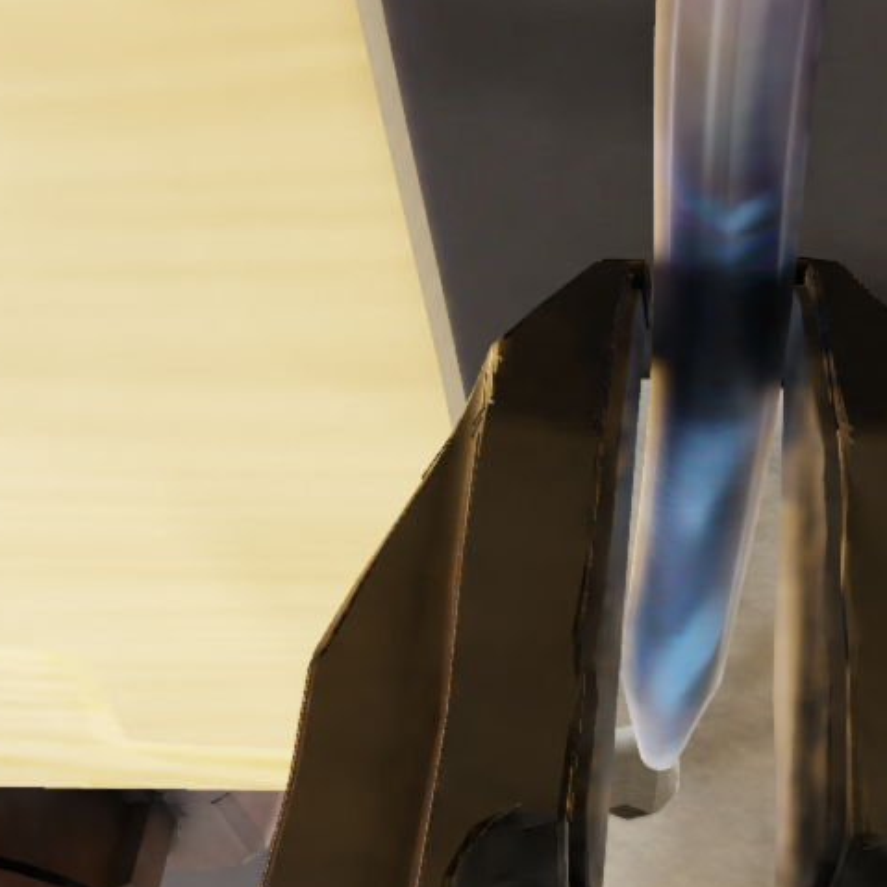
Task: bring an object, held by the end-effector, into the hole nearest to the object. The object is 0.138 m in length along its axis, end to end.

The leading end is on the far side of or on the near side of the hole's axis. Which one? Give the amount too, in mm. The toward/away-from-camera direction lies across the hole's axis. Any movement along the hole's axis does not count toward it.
Far side, 0.4 mm

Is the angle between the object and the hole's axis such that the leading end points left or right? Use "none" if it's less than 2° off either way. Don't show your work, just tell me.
none

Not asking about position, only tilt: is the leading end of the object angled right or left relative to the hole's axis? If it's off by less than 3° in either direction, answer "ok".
ok

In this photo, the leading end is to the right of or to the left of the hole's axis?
Right

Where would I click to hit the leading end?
(659, 753)

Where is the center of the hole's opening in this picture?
(629, 771)

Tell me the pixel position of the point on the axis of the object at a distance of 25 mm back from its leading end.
(671, 635)

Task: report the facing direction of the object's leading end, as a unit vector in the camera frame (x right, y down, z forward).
[-0.06, 0.59, 0.80]

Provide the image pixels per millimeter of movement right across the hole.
9.4

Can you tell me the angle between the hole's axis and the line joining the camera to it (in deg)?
24.8°

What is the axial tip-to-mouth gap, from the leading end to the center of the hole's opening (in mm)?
4.3 mm

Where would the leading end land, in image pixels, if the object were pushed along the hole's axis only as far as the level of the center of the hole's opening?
(657, 770)

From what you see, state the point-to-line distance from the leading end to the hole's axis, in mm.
3.0 mm
